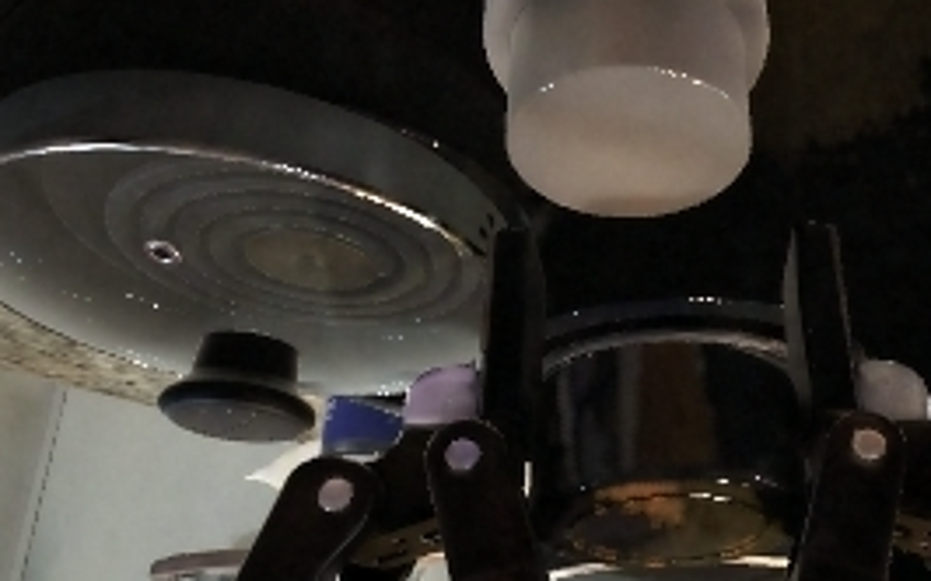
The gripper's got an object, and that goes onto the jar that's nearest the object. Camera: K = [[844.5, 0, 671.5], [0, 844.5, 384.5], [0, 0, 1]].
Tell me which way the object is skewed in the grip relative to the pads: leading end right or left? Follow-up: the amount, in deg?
Left, 1°
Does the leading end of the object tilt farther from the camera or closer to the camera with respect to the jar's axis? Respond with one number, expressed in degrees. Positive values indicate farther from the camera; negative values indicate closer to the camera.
8
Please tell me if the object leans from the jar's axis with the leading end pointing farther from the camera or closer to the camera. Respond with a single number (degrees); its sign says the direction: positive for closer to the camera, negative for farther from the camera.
-8
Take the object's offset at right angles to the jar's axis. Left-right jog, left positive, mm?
5 mm
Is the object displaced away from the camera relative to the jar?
Yes
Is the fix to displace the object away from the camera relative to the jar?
No
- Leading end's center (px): (665, 409)
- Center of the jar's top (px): (629, 152)
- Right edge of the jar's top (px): (751, 150)
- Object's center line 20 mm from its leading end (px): (669, 521)
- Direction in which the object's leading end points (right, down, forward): [-0.04, -0.88, 0.48]
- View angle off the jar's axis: 54°
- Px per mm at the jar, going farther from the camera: 3.9
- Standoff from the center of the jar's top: 35 mm
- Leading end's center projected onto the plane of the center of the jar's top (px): (659, 228)
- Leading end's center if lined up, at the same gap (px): (633, 357)
